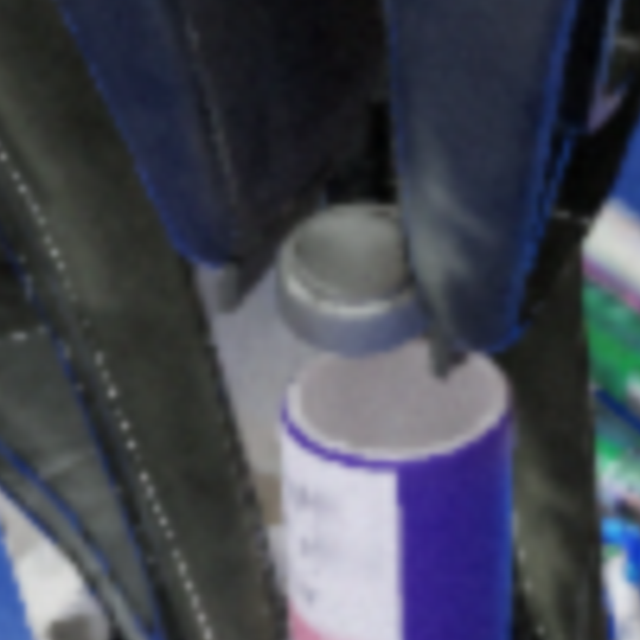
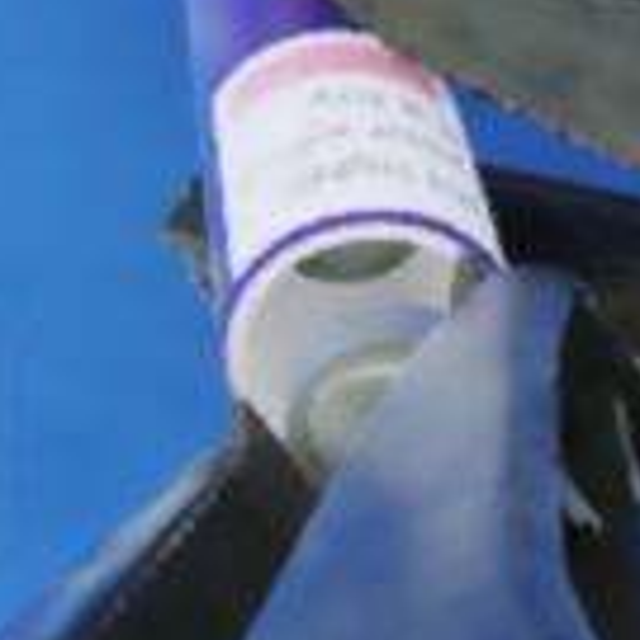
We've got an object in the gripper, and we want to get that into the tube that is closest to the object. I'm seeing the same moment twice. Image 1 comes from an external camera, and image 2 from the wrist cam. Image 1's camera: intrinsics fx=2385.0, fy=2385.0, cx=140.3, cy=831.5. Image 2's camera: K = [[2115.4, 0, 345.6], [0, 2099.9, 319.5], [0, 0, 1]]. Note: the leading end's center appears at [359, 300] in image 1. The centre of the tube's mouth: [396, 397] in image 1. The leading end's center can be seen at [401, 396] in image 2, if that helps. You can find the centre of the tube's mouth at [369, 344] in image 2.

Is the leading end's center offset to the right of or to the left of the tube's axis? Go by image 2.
Right
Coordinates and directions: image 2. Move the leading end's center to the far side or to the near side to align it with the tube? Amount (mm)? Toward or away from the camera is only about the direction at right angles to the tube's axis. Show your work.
Image 2: leading end at [401, 396], tube at [369, 344]
Image 1: leading end at [359, 300], tube at [396, 397]
Let g be the gap along the axis, d the offset away from image 2's camera, and s the offset to the right in image 2
s ≈ 0.8 mm
In image 2 it looks 2.3 mm out along the axis: 0.56 g + 0.83 d - 0.01 s = 2.3
In image 1 it looks 5.2 mm out along the axis: 0.83 g + 0.35 d + 0.43 s = 5.2
Solving: g = 6.5 mm, d = -1.6 mm
Answer: Far side, 1.6 mm
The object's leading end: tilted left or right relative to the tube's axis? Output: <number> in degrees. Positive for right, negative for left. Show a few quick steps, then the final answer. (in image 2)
Leading end at [401, 396]
10 mm back along its center line: [376, 534]
If it were straight, that would be at [437, 555]
The difference has a component of 55.3 px left
At about 28.29 px/mm, that's 55.3 / 28.29 = 2.0 mm
Its tail end leans asin(2.0 / 10) = 12° that way, so its leading end points right
Answer: 12
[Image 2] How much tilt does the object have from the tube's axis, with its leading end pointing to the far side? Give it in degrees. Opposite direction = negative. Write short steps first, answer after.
Leading end at [401, 396]
10 mm back along its center line: [376, 534]
If it were straight, that would be at [437, 555]
The difference has a component of 28.5 px to the near side
At about 21.85 px/mm, that's 28.5 / 21.85 = 1.3 mm
Its tail end leans asin(1.3 / 10) = 7° that way, so its leading end points to the far side
Answer: 7
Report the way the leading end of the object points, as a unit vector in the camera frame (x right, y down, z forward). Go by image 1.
[0.09, 0.54, 0.84]
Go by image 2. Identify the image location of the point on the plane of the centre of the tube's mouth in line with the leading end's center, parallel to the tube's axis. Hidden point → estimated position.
[381, 309]
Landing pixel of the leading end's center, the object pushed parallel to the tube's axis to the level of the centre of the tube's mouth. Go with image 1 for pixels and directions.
[364, 403]
